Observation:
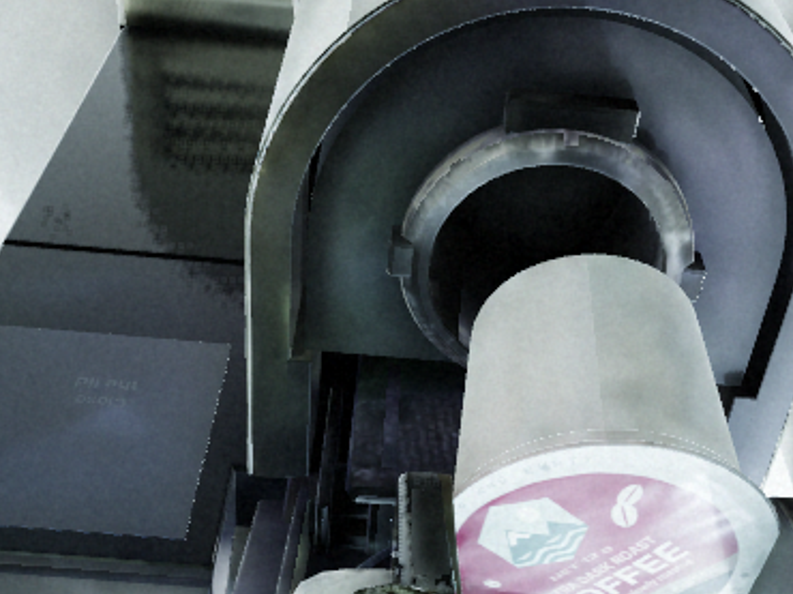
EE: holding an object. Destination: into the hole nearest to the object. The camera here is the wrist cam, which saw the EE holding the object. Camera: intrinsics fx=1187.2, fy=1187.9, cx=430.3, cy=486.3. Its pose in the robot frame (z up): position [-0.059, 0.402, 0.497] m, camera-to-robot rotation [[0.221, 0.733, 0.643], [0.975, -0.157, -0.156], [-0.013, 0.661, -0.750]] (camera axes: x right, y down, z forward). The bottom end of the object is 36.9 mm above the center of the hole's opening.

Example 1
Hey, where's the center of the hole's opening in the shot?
(546, 275)
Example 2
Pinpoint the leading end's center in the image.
(583, 339)
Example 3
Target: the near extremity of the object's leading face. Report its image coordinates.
(572, 252)
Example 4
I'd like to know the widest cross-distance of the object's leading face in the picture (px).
227
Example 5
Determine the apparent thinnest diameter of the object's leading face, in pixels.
163
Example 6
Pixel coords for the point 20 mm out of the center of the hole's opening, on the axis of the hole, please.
(553, 333)
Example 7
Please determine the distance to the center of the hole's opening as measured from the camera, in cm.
23.6 cm
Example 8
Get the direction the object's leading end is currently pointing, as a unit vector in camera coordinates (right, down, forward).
[0.03, -0.78, 0.63]
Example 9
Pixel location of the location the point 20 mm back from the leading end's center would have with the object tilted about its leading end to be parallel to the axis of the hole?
(594, 413)
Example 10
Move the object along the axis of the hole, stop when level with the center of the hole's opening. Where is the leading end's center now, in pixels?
(566, 228)
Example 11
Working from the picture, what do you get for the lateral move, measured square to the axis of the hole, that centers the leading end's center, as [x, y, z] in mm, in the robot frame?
[9.4, -5.4, 0.0]
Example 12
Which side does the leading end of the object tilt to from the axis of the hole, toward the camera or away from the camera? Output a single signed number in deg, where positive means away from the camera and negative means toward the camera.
-9
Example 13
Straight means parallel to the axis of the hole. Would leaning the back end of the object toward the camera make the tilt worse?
No
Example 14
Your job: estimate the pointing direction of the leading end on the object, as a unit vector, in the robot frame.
[-0.16, 0.05, -0.99]
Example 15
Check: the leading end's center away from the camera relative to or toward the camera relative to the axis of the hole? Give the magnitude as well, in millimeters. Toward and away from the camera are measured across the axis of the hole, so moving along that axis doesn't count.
9.6 mm toward
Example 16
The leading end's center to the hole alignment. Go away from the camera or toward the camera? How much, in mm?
9.6 mm away
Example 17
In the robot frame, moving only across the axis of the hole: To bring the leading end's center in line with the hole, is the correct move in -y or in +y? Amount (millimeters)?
5.4 mm -y
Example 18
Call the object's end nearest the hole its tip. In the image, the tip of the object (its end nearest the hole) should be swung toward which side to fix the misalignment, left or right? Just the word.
left
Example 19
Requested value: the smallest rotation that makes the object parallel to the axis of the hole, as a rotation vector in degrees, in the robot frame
[-3, -9, 0]
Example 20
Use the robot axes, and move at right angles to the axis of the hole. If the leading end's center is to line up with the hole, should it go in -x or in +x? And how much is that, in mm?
9.4 mm +x
